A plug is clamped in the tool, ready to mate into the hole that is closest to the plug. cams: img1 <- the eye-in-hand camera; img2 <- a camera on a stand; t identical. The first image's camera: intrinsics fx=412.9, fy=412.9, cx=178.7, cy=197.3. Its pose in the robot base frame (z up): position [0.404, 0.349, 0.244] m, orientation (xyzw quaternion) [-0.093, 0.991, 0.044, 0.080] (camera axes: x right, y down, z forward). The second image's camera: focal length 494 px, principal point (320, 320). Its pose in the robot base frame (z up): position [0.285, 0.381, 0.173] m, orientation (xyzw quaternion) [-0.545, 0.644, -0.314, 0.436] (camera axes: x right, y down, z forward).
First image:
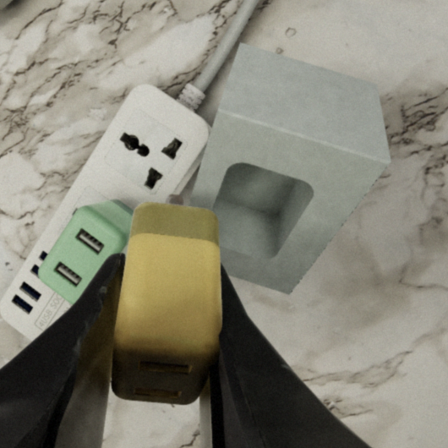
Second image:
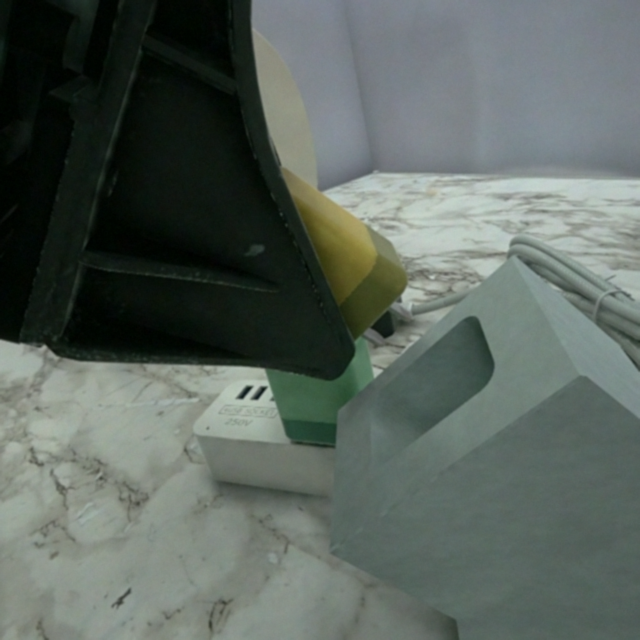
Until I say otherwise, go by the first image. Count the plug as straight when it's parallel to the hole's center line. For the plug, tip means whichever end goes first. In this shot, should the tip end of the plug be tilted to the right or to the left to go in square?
It should be tilted to the right.
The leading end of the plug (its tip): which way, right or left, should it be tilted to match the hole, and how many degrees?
Right, 12°
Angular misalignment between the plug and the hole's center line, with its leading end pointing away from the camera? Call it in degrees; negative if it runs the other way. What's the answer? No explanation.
0
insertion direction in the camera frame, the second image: [0.79, 0.54, 0.28]
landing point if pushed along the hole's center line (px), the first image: (176, 198)
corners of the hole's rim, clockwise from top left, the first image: (231, 158), (320, 185), (271, 262), (200, 239)
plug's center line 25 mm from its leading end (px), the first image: (168, 263)
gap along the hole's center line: 4.9 mm
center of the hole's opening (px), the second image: (424, 389)
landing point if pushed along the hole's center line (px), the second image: (407, 338)
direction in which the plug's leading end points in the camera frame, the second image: [0.78, 0.43, 0.45]
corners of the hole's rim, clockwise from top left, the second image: (370, 399), (475, 308), (500, 376), (371, 474)
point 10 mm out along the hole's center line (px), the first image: (250, 236)
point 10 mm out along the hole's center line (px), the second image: (397, 371)
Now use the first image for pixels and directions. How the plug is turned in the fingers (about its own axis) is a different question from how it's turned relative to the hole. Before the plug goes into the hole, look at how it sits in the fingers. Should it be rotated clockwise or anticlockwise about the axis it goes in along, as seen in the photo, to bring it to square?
It should be rotated anticlockwise.
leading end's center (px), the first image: (172, 207)
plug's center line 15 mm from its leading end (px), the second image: (362, 309)
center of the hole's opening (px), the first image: (253, 215)
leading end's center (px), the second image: (396, 330)
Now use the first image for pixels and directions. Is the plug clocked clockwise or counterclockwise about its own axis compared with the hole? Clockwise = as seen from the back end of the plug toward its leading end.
counterclockwise
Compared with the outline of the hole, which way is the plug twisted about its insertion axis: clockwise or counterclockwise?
It's twisted counterclockwise.
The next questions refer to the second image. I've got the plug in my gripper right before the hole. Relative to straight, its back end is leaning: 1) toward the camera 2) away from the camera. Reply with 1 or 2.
1
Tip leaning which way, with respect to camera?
Away from the camera.
